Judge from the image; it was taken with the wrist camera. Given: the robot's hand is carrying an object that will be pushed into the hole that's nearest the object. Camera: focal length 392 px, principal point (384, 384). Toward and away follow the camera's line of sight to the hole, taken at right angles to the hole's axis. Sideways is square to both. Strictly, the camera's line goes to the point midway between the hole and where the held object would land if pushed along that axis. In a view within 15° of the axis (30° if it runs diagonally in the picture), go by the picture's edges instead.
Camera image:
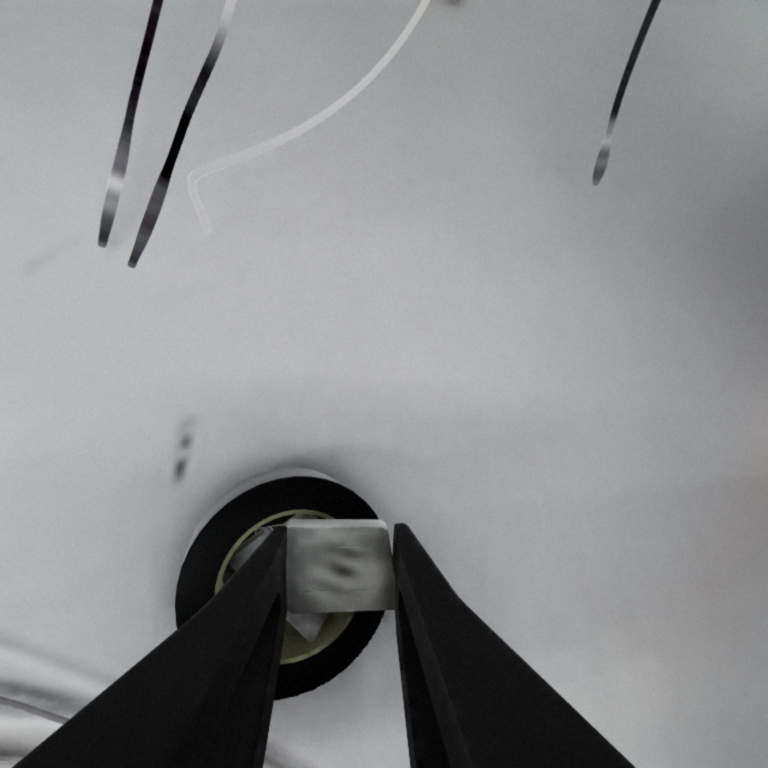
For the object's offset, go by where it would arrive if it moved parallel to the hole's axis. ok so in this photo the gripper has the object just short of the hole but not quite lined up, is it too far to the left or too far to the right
too far to the right

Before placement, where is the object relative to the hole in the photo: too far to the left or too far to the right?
It's too far to the right.

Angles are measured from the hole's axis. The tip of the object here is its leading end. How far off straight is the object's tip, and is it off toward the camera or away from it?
9°, away from the camera

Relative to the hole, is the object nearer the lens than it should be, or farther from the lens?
Nearer

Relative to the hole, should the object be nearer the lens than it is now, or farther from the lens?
Farther

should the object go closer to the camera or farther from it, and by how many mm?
farther from the camera, 1 mm

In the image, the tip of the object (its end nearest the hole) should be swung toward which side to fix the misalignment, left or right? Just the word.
left
